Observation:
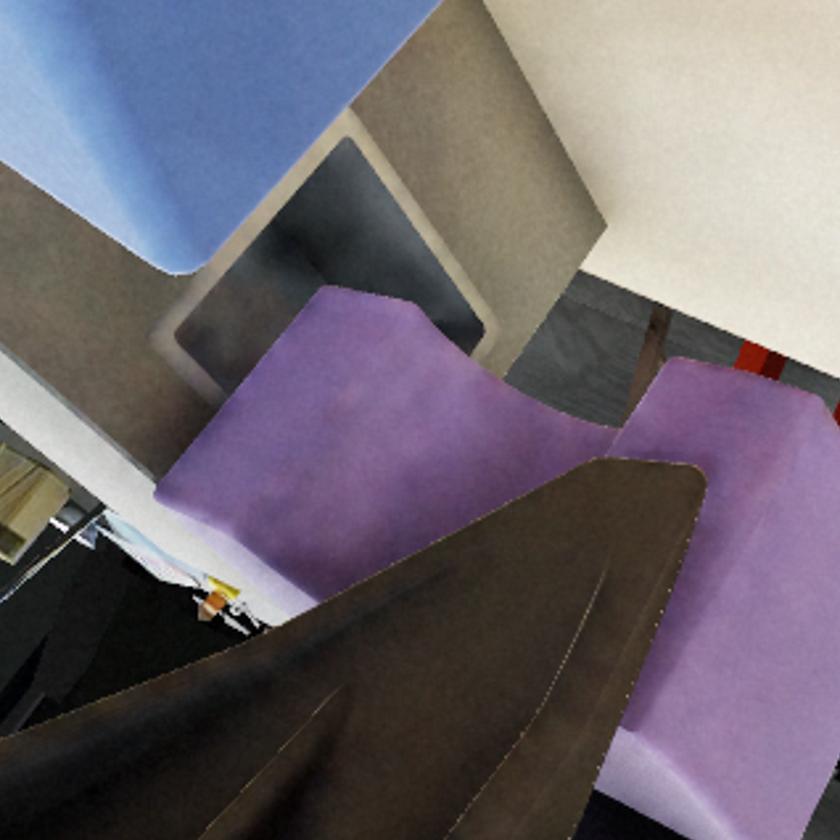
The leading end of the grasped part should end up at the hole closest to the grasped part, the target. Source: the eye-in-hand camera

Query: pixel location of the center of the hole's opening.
[349, 333]
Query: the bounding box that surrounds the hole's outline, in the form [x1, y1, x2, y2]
[169, 130, 488, 520]
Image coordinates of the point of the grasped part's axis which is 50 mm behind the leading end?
[601, 574]
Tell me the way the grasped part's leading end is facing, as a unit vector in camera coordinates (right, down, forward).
[-0.76, -0.19, 0.63]
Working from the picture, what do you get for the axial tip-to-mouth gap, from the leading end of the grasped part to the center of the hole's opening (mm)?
3.1 mm
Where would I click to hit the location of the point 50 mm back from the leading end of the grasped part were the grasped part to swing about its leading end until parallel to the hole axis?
[600, 568]
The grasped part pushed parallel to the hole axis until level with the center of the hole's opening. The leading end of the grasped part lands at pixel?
[309, 466]
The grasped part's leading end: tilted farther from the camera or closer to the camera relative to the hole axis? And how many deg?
Closer, 1°
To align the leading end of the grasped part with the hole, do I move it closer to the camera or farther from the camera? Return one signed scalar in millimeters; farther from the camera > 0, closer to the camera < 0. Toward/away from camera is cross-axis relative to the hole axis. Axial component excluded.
0.1
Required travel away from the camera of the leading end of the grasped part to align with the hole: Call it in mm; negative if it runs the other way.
0.1
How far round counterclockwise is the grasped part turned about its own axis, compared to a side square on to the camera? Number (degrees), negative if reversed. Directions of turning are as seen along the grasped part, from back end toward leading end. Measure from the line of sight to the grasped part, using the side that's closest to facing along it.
-20
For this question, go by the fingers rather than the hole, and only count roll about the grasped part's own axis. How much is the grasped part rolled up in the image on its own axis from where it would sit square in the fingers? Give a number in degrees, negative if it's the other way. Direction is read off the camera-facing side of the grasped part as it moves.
0
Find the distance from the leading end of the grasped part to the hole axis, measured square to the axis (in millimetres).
19.6 mm
